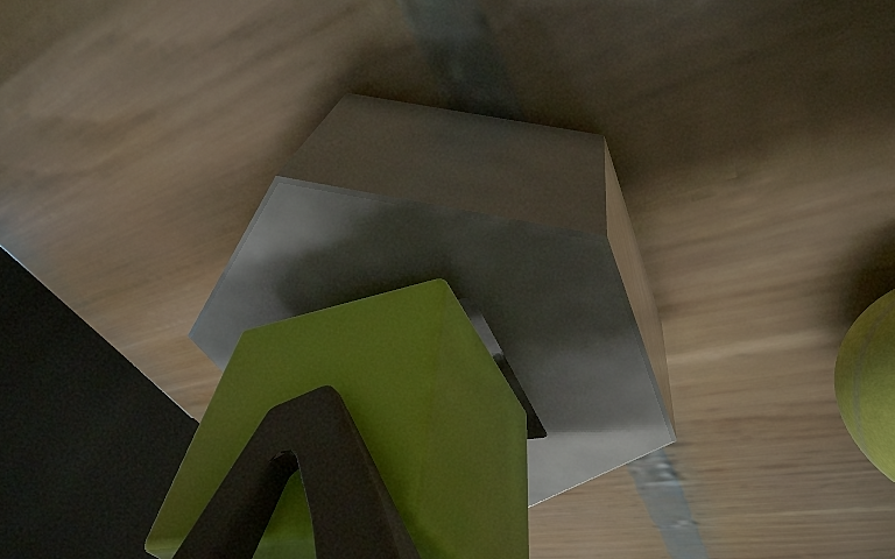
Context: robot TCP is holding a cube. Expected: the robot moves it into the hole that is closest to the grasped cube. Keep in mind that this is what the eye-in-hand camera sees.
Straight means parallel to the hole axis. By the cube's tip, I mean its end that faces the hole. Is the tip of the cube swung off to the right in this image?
No.
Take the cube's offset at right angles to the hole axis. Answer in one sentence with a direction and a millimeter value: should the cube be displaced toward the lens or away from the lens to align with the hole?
It should be displaced 12.3 mm away from the lens.
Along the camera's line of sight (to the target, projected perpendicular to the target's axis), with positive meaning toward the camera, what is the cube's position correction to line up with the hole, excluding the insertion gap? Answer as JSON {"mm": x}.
{"mm": -12.3}
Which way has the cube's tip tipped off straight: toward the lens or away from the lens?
Toward the lens, by 2°.
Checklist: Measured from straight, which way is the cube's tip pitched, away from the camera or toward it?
The tip is pitched 2° toward the camera.
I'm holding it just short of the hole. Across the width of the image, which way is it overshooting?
To the left.
